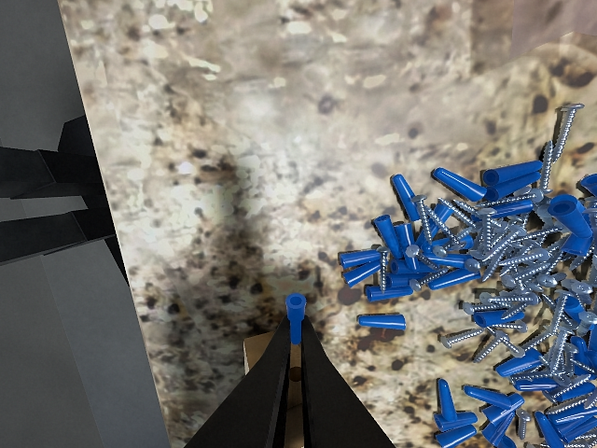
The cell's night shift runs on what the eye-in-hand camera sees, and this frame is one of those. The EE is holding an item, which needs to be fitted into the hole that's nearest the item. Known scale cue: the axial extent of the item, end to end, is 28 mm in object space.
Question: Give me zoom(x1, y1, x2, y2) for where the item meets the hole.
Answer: zoom(190, 270, 330, 410)
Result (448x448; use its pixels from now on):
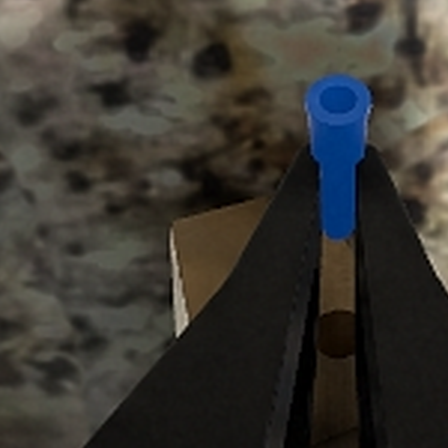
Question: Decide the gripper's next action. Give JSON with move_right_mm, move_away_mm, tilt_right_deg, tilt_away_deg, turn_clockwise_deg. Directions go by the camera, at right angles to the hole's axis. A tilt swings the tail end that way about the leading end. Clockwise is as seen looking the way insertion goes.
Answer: {"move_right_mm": 0.3, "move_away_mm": -3.0, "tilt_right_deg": 0, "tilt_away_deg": 14, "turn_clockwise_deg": 0}
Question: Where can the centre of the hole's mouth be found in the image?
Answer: [339, 333]
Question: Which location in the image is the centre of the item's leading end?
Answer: [337, 228]
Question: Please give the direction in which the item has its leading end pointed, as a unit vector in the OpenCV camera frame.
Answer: [-0.01, 0.90, 0.43]
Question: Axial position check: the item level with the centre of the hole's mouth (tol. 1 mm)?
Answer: No
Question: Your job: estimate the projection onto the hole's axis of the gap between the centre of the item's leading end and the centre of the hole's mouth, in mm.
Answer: 17 mm
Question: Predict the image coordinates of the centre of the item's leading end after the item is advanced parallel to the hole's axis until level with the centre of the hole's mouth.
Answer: [337, 316]
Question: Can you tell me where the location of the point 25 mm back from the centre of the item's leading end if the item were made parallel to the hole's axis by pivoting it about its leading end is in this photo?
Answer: [338, 86]
